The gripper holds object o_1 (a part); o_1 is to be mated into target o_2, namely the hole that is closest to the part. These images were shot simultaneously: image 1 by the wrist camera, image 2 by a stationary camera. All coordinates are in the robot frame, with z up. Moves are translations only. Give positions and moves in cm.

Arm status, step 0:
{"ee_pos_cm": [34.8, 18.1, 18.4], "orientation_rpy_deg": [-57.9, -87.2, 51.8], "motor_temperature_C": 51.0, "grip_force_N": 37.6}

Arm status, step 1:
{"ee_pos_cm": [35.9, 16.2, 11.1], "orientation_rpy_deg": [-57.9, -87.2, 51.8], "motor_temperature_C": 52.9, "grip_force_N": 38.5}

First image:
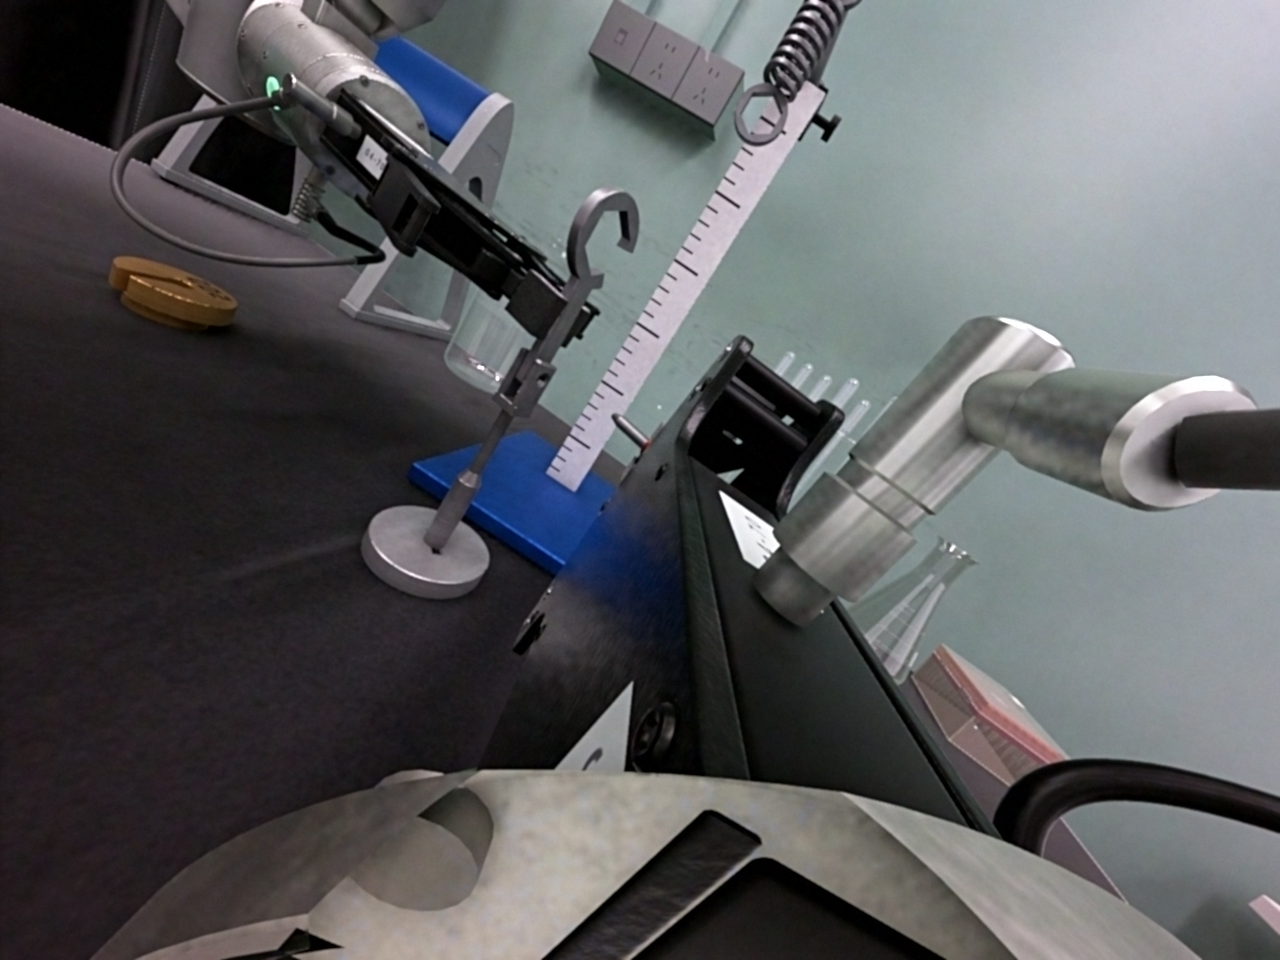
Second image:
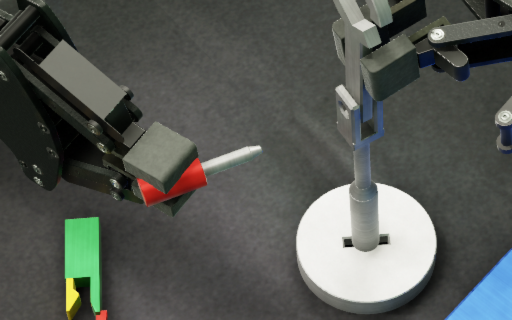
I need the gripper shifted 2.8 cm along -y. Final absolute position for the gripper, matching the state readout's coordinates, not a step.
[35.9, 13.4, 11.1]
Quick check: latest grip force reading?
38.5 N
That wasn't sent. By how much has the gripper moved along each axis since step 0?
[1.1, -1.9, -7.3]
